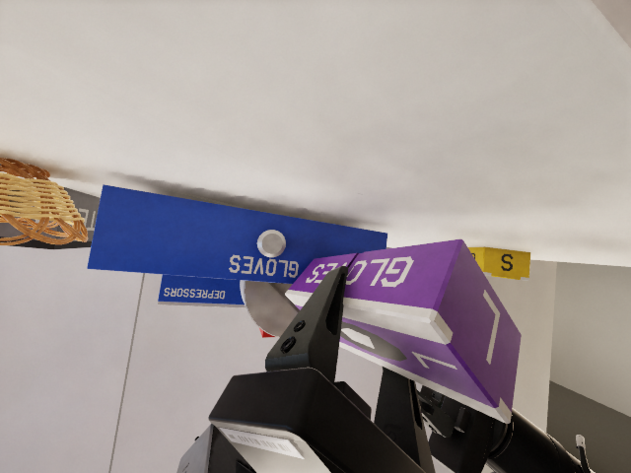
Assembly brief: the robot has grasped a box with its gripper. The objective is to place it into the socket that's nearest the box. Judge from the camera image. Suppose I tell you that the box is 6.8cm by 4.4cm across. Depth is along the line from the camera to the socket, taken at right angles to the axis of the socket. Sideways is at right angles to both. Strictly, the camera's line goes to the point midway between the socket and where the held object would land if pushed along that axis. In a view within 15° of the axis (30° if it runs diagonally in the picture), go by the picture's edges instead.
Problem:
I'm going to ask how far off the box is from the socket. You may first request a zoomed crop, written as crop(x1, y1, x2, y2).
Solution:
crop(250, 163, 560, 473)
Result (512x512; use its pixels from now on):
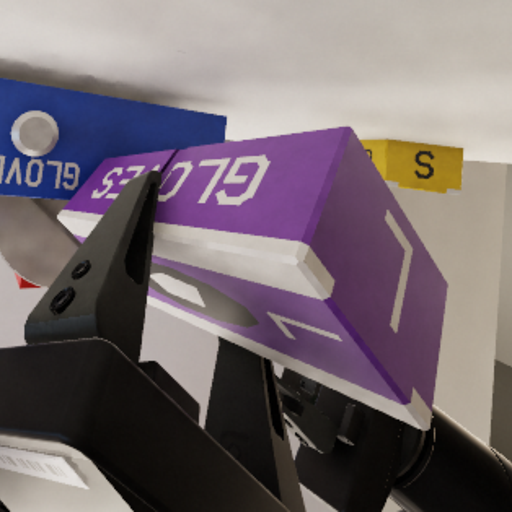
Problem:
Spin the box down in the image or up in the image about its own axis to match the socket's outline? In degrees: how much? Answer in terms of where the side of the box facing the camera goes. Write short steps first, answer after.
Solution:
Across its leading end, its midline runs from (96, 259) to (140, 197)
Matched to the socket, that would run from (96, 259) to (140, 197)
So it's rolled about 0°
=> 0 degrees
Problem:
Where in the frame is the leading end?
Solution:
(119, 227)
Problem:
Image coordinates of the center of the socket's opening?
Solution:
(79, 202)
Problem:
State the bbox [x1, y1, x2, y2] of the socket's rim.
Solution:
[24, 147, 126, 256]
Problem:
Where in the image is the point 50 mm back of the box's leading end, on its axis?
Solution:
(180, 237)
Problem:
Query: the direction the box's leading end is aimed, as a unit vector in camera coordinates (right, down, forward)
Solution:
[-0.52, 0.16, 0.84]
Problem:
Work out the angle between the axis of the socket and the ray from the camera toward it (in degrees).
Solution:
25 degrees
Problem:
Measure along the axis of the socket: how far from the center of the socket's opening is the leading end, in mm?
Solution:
Unclear from this far: roughly 52 to 79 mm. A closer look would help.
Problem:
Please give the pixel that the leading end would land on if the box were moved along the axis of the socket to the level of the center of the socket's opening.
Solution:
(80, 203)
